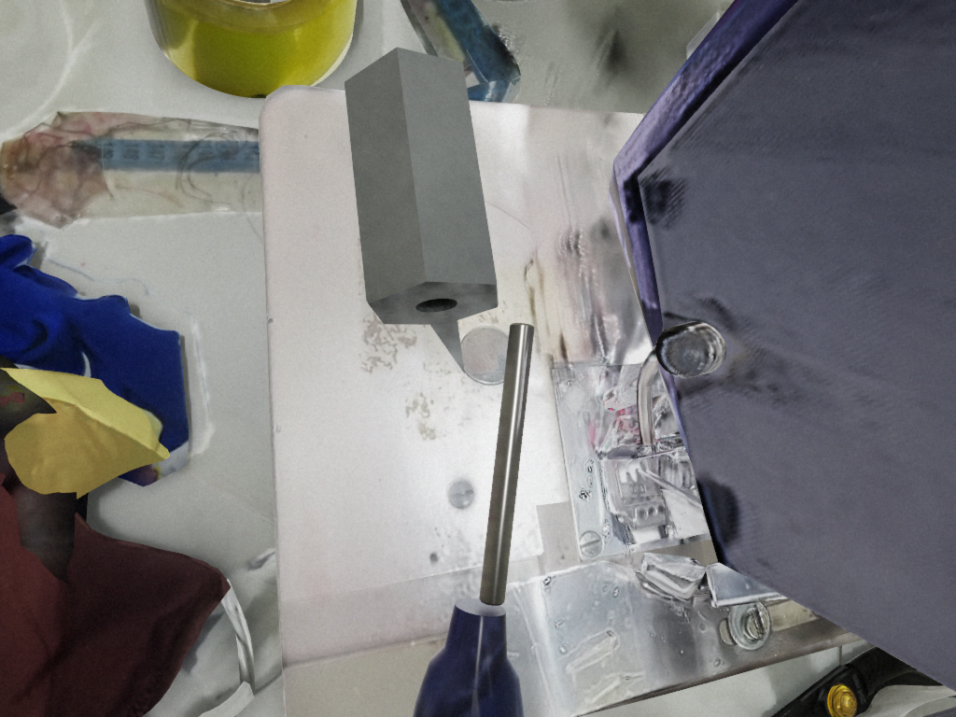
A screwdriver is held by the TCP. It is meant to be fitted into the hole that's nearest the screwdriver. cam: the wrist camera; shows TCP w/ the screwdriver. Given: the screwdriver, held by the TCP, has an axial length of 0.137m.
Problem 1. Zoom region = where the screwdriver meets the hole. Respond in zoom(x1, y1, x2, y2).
zoom(370, 230, 650, 510)
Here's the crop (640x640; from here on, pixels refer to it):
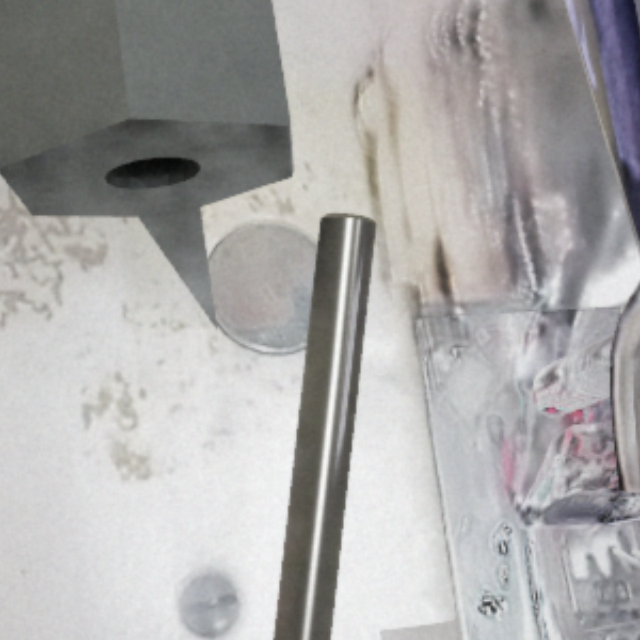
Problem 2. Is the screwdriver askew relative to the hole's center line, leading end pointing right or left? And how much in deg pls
right, 14°
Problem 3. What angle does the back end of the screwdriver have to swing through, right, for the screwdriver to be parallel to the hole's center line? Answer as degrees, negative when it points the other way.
14
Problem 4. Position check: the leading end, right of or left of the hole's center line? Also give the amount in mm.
right, 15.1 mm
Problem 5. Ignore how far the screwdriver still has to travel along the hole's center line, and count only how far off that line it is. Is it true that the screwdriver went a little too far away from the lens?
Yes
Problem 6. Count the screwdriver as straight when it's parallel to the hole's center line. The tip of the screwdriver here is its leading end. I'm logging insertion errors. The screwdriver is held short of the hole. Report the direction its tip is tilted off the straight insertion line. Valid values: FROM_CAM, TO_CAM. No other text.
TO_CAM
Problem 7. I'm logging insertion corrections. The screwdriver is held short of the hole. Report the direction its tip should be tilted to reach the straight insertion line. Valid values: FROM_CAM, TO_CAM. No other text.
FROM_CAM
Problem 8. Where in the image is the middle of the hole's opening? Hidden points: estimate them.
[152, 173]
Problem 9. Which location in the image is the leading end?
[348, 216]
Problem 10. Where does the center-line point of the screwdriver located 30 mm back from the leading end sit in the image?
[313, 577]
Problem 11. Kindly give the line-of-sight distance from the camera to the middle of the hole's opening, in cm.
10.3 cm
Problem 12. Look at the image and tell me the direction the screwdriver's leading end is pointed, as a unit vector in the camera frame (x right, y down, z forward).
[0.10, -0.99, 0.08]
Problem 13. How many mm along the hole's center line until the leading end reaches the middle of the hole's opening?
2.8 mm
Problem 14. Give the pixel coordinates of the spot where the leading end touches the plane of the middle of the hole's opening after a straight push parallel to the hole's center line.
[343, 185]
